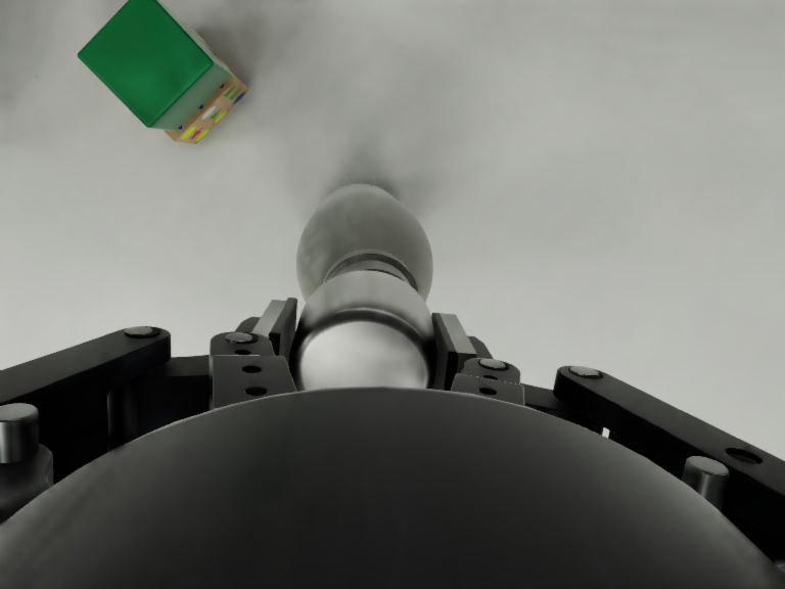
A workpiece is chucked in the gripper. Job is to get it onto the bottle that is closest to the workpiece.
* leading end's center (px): (366,330)
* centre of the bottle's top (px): (371,315)
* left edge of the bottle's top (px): (323,316)
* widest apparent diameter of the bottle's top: 95 px
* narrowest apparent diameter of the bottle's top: 91 px
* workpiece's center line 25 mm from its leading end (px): (364,374)
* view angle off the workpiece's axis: 26.7°
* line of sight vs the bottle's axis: 14.9°
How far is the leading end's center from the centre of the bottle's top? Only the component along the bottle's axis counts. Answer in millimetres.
Can't tell exactly when looking along the axis: roughly 19 to 40 mm. A look from the side would help.
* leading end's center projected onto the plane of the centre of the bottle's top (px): (364,309)
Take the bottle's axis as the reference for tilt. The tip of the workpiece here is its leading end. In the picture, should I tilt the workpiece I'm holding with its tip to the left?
Yes
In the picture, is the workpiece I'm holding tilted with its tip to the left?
No
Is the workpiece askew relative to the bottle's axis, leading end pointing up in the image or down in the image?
up
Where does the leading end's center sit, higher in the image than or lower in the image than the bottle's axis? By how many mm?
higher, 2 mm
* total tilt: 10.7°
